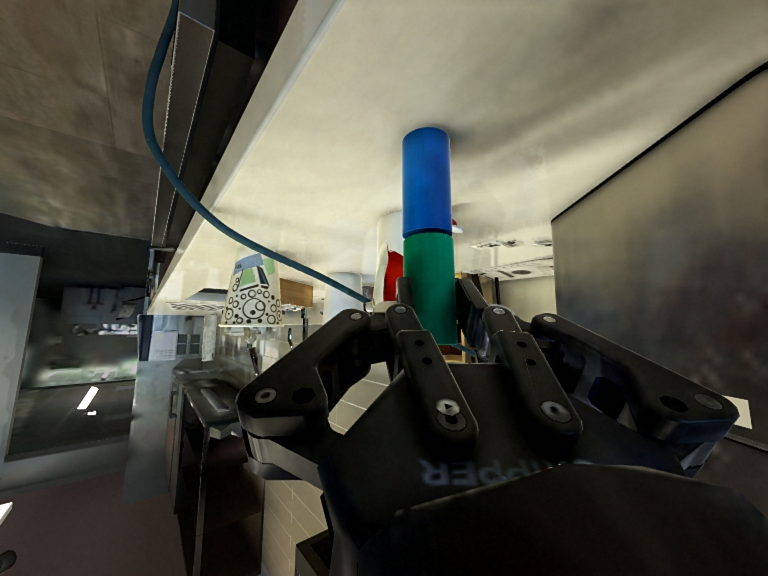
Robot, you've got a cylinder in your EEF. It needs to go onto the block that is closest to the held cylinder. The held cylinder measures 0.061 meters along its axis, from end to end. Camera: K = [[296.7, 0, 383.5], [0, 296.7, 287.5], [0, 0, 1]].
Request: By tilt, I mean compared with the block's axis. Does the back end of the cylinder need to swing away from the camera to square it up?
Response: Yes

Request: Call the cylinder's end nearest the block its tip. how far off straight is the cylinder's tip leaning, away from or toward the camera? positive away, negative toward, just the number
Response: +3°
